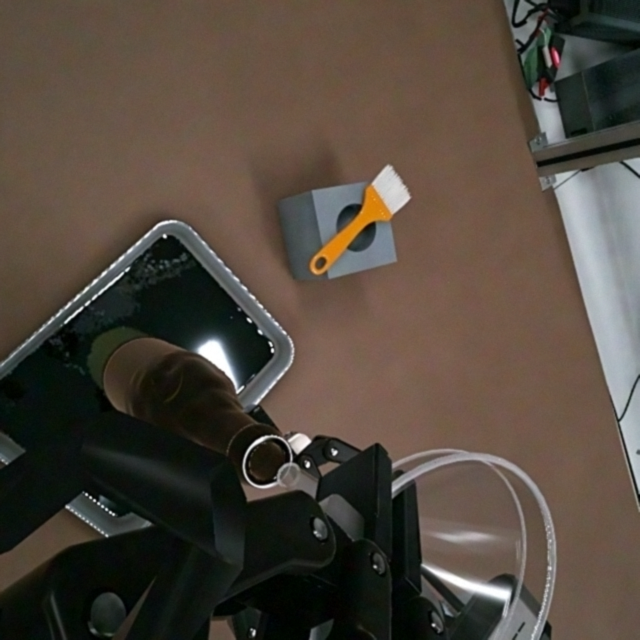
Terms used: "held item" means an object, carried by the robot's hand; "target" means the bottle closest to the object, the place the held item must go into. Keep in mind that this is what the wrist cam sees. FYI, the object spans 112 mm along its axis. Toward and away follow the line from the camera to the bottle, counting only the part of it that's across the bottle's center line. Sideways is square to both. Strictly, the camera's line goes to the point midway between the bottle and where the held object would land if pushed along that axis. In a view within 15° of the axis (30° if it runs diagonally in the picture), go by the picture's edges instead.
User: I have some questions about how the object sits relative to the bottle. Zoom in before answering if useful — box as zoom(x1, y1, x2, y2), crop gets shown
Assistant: zoom(240, 420, 340, 520)
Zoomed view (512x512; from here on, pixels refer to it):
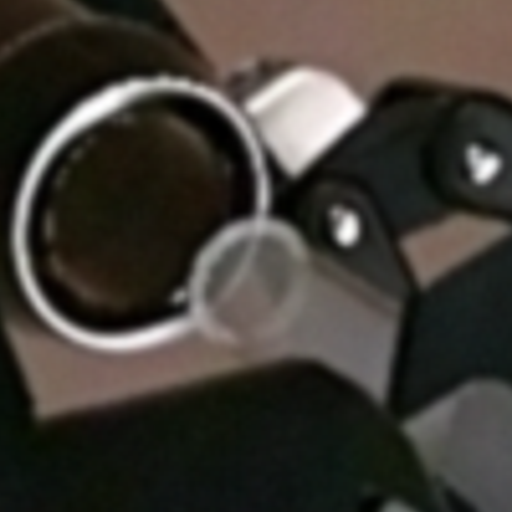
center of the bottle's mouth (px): (142, 214)
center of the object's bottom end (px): (246, 279)
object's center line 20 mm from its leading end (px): (342, 366)
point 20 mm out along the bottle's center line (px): (229, 276)
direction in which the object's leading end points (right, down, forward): [-0.47, -0.12, 0.87]
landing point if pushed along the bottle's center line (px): (148, 210)
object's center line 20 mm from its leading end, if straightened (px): (348, 350)

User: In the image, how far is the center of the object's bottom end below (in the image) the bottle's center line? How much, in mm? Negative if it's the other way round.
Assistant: -1

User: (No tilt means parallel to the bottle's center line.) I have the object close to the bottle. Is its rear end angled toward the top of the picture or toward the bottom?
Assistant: Bottom
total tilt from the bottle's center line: 4 degrees
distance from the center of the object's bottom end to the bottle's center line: 1 mm
